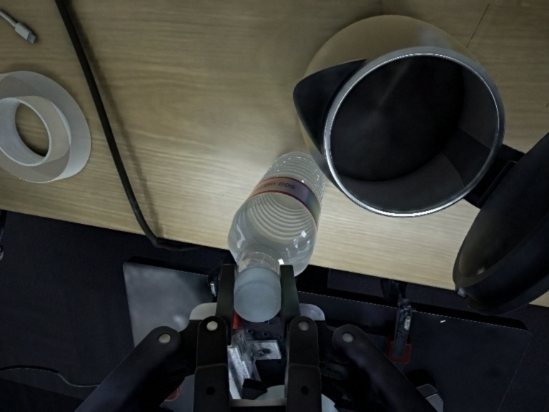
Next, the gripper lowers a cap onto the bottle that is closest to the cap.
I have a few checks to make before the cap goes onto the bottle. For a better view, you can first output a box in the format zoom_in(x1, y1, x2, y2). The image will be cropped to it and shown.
zoom_in(200, 240, 300, 340)
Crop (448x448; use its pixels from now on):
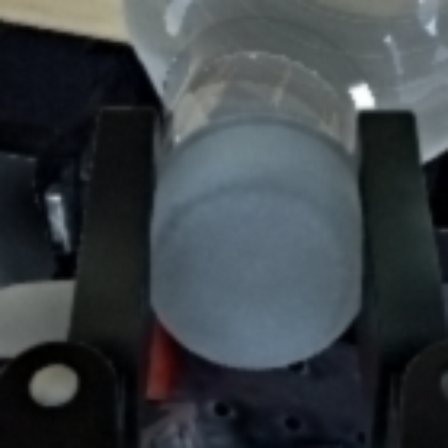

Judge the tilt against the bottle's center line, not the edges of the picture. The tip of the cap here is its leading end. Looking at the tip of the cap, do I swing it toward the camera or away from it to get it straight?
Toward

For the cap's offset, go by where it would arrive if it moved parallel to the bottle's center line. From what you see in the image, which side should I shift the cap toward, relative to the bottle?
The left

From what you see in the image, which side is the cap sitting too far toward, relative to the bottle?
The right

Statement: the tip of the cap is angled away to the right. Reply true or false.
false

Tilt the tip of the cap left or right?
Right

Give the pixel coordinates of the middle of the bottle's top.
(249, 165)

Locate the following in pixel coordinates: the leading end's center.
(257, 220)

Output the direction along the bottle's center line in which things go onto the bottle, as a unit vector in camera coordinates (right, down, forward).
[0.19, -0.38, 0.90]

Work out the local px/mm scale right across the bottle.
7.7

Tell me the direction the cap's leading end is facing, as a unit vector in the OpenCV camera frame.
[-0.05, -0.24, 0.97]

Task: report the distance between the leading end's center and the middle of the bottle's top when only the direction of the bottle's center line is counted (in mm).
10.3 mm

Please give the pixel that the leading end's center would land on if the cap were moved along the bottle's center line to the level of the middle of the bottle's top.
(276, 171)

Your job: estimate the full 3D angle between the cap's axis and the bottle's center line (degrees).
17°
